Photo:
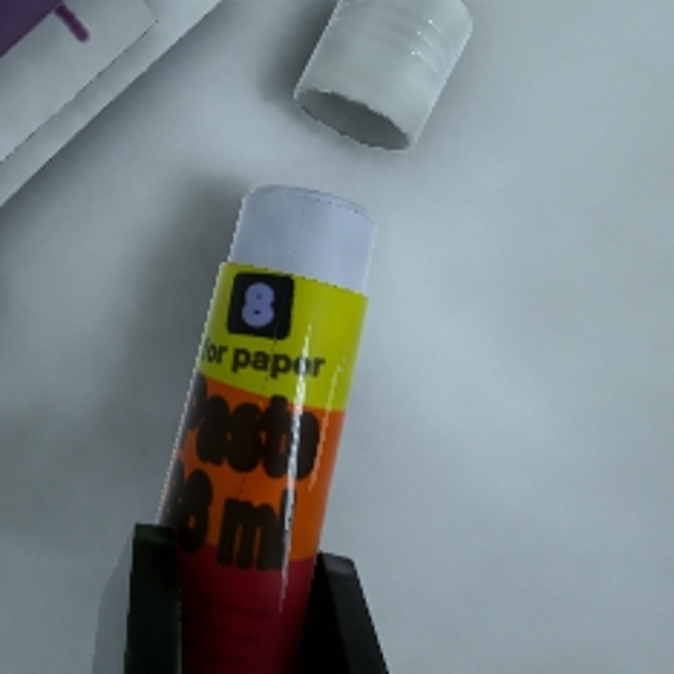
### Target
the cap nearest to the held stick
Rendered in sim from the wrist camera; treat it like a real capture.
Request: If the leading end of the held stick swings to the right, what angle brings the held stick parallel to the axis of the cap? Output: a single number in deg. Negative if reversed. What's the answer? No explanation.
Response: 13.6
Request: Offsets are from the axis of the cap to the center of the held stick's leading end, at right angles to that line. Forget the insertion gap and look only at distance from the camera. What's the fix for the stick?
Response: Move it away from the camera.
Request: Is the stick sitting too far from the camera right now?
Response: No
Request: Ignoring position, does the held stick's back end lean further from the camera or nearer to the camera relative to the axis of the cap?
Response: Nearer
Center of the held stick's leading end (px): [311, 203]
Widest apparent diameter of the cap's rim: 122 px
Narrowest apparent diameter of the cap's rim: 35 px
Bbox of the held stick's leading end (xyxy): [252, 183, 372, 220]
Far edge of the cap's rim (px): [344, 135]
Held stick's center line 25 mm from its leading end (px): [283, 326]
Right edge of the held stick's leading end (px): [371, 217]
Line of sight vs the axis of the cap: 73.8°
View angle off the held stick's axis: 77.6°
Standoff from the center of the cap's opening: 21.9 mm
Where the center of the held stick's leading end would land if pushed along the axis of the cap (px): [359, 106]
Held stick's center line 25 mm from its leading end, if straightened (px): [254, 315]
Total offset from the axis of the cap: 11.6 mm
